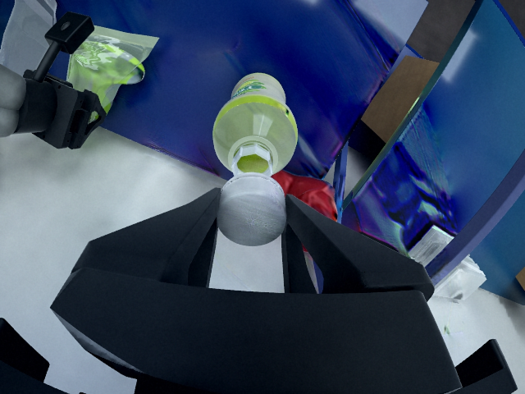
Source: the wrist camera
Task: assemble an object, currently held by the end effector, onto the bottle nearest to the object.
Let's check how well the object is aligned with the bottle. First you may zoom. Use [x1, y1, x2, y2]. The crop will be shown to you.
[180, 120, 330, 270]
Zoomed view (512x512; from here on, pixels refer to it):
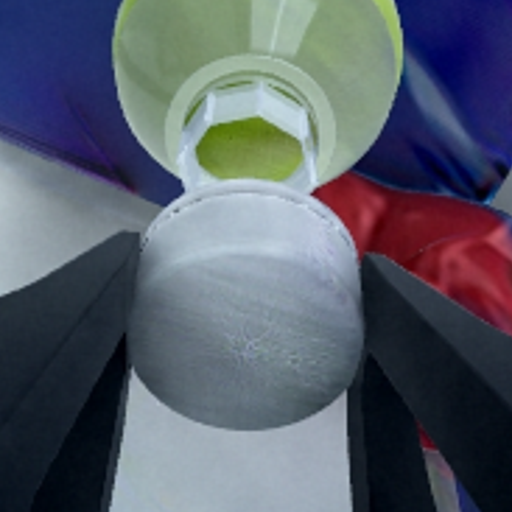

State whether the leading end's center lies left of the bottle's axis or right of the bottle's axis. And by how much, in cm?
0.06 cm right

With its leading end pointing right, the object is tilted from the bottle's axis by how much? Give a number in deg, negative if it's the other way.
0

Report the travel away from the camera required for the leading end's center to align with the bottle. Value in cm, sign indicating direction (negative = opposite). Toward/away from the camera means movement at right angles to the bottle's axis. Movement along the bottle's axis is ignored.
0.21

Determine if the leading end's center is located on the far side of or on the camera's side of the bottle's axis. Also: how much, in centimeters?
0.21 cm to the camera's side

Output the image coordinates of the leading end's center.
[248, 275]

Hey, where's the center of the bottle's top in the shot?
[248, 172]

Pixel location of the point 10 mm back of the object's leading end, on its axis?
[245, 320]

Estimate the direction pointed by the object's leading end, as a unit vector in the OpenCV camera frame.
[0.00, -0.56, 0.83]

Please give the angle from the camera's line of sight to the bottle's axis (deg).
28

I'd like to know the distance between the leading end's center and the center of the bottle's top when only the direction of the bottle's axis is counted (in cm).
3.43

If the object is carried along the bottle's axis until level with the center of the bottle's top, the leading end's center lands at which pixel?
[252, 162]

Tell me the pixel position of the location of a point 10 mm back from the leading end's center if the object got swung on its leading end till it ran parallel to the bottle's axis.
[246, 319]
